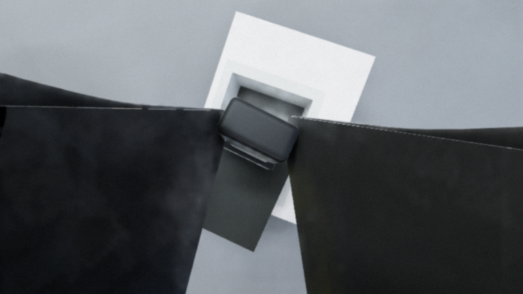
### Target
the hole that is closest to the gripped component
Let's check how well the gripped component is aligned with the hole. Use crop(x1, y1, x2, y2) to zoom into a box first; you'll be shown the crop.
crop(120, 0, 410, 290)
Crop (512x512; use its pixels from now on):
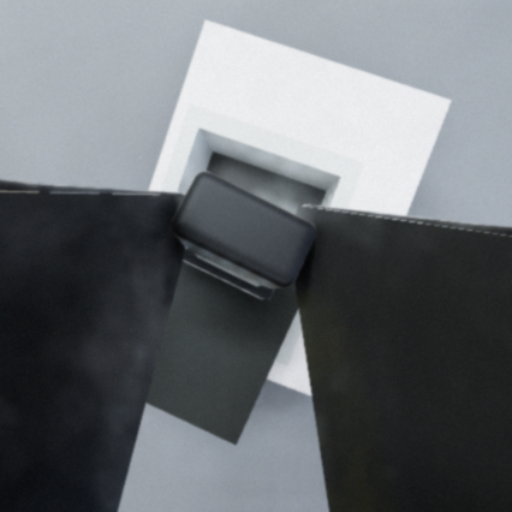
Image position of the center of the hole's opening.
(239, 235)
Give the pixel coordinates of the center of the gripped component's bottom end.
(205, 314)
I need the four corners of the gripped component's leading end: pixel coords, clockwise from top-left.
(176, 194), (317, 264), (236, 443), (81, 370)
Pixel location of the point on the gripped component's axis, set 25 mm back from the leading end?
(200, 321)
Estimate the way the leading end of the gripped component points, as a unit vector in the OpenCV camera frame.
[-0.08, 0.11, 0.99]
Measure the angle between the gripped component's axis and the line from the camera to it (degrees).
5°
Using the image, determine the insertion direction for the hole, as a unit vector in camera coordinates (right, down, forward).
[0.07, -0.05, 1.00]
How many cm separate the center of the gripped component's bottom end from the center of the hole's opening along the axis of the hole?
Hard to tell from nearly end-on: roughly 1.3 to 2.7 cm. A side view would settle it.
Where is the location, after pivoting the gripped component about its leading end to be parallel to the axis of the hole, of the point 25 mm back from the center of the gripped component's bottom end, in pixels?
(186, 334)
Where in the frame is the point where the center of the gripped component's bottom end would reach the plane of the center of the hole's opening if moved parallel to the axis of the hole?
(214, 305)
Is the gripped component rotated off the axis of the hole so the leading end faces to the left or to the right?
Left
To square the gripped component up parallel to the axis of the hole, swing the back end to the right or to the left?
Left
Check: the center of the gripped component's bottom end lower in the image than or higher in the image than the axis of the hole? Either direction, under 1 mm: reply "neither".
Lower
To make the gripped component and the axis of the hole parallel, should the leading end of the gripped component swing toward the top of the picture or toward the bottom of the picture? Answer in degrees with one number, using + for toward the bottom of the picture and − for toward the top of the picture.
-9
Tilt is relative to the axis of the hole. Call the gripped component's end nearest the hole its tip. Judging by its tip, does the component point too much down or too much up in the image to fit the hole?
down
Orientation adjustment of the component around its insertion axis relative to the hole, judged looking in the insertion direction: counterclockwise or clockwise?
counterclockwise
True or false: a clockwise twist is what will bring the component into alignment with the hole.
False
